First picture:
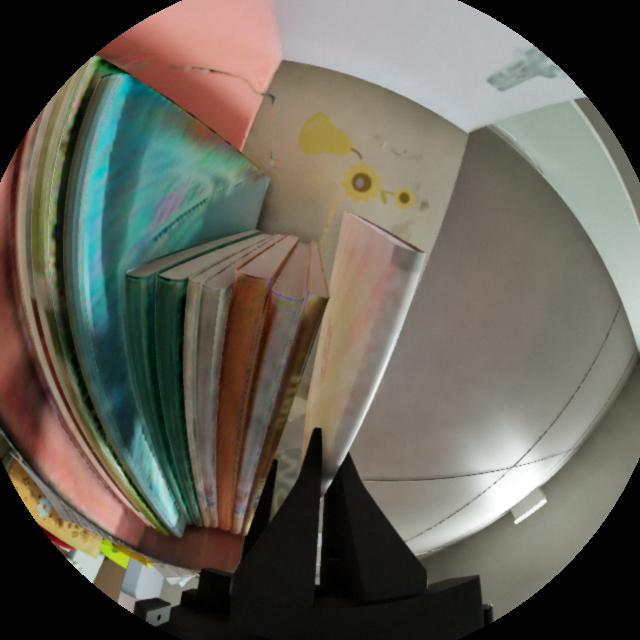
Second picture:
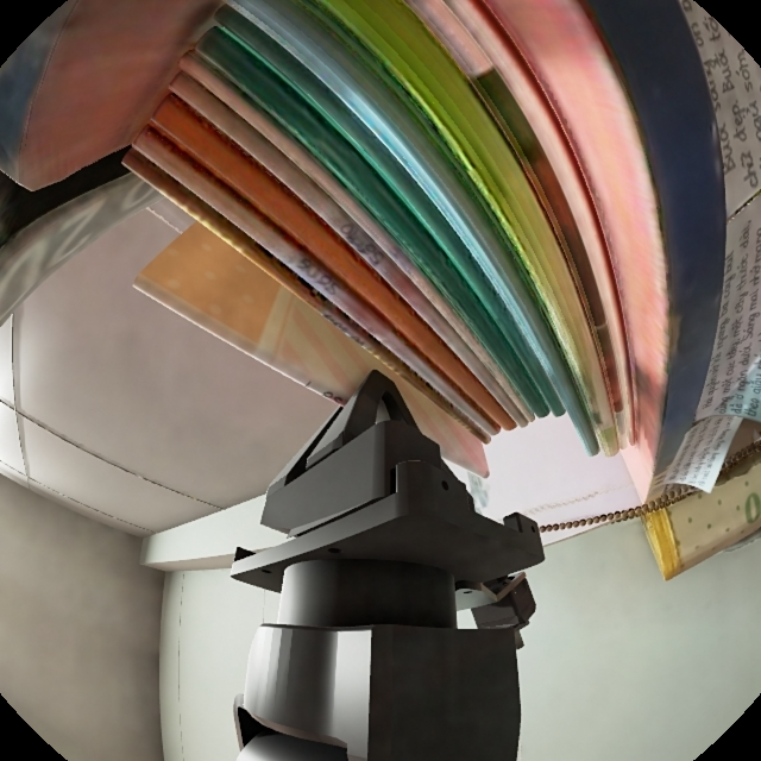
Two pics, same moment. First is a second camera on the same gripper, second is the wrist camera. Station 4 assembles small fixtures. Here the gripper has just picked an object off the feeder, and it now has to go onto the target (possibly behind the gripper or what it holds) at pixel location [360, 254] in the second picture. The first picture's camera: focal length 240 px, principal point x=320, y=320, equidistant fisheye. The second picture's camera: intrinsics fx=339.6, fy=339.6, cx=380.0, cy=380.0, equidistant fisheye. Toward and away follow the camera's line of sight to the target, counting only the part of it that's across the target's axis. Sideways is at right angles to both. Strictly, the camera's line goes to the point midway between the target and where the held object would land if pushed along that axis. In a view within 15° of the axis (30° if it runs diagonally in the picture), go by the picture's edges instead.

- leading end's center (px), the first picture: x=318, y=382
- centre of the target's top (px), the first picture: x=277, y=398
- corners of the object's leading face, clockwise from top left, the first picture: x=343, y=210, x=398, y=246, x=294, y=532, x=307, y=400
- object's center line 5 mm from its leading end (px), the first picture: x=325, y=383
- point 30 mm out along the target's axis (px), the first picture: x=315, y=407
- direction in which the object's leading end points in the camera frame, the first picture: [-0.99, -0.16, -0.05]
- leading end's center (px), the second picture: x=360, y=308
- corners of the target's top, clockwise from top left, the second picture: x=118, y=165, x=251, y=106, x=437, y=292, x=482, y=446
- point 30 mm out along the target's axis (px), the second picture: x=322, y=284
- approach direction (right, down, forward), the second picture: [0.78, -0.44, -0.45]
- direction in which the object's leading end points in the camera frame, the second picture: [0.67, -0.54, -0.50]
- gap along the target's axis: 23.6 mm
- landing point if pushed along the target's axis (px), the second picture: x=391, y=287
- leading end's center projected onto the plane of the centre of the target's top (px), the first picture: x=284, y=374

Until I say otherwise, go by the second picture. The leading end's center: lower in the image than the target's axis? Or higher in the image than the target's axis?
lower

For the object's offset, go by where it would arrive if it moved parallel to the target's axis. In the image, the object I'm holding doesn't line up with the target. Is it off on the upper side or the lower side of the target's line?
lower

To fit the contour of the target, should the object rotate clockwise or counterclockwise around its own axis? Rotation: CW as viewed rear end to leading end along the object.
clockwise

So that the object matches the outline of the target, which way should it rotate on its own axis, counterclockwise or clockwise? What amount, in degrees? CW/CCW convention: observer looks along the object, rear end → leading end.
5° clockwise

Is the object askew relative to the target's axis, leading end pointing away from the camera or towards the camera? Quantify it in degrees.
1° towards

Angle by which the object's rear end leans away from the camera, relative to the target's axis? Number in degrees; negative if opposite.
1

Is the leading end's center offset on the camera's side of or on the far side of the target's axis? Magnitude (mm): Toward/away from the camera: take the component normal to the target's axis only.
9.2 mm to the far side

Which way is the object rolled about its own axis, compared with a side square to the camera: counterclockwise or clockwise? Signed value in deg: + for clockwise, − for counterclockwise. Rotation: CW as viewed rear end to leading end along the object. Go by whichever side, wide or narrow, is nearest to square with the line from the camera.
22

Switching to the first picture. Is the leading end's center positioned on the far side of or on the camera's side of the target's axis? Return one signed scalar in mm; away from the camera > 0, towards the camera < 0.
-20.6

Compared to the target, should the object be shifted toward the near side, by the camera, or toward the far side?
Toward the far side, 20.6 mm.
